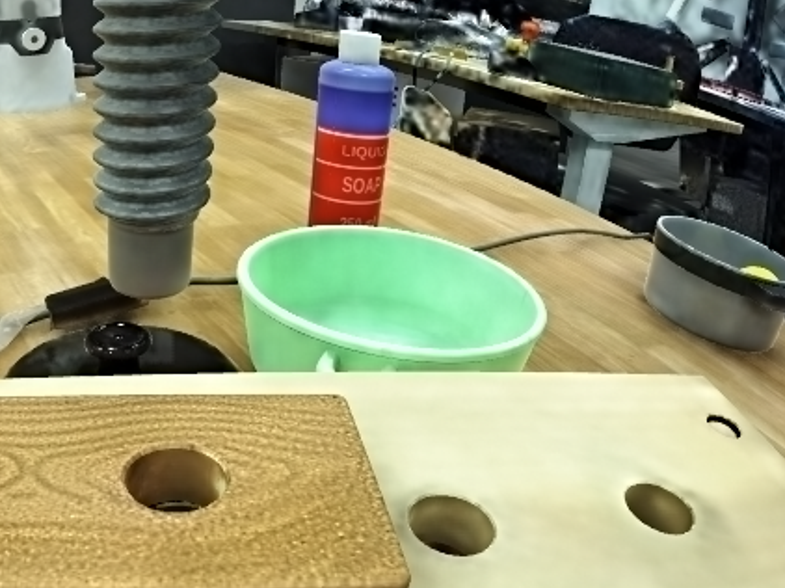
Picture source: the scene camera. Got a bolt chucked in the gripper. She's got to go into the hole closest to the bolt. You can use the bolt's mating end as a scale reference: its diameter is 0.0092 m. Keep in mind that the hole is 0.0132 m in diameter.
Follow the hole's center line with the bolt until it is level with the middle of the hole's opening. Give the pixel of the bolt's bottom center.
(153,496)
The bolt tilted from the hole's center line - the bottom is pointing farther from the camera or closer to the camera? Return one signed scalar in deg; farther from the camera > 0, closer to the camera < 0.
5
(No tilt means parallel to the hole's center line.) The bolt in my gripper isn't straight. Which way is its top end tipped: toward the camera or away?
Toward the camera.
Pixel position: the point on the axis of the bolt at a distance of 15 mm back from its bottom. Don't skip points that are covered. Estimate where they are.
(153,142)
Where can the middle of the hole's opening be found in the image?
(175,475)
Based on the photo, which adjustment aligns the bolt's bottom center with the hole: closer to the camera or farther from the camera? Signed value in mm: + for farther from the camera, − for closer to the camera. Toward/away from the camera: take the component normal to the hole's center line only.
4
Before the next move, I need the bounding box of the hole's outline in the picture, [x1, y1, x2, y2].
[124, 445, 226, 509]
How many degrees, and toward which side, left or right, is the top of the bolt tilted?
2 degrees, right
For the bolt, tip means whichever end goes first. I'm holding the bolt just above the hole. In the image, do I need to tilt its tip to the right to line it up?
Yes
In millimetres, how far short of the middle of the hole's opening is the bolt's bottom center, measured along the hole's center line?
29 mm
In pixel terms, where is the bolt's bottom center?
(149,281)
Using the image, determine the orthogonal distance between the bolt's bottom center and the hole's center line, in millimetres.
5
